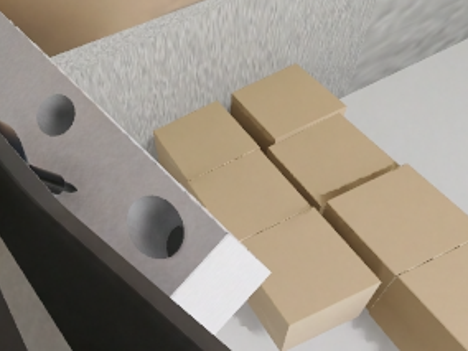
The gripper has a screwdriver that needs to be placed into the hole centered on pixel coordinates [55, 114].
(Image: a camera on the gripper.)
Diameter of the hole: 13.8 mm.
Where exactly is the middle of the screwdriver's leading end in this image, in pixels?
(76, 190)
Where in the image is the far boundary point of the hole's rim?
(40, 104)
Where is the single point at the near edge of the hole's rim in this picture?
(71, 125)
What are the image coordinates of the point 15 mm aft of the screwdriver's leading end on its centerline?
(46, 180)
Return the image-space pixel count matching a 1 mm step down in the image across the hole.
3.1
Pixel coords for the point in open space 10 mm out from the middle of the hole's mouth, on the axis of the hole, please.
(40, 102)
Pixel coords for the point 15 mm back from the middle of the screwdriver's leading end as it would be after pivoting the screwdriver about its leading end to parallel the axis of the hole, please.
(50, 173)
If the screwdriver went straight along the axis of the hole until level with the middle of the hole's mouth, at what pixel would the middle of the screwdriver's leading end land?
(82, 193)
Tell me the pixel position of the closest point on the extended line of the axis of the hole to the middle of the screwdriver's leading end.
(49, 110)
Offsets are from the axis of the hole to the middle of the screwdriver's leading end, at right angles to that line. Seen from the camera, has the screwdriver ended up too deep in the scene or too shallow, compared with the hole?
Too shallow
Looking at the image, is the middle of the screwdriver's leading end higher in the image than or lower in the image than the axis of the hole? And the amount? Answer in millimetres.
Lower, 14.2 mm
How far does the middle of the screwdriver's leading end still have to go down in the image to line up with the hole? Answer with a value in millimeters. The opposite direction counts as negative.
-14.2
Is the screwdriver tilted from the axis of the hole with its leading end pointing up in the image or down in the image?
Up
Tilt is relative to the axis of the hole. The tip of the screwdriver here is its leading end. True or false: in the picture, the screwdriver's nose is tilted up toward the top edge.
True
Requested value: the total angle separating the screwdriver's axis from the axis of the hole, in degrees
7.7°
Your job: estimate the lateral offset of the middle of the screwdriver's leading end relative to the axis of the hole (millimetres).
24.7 mm
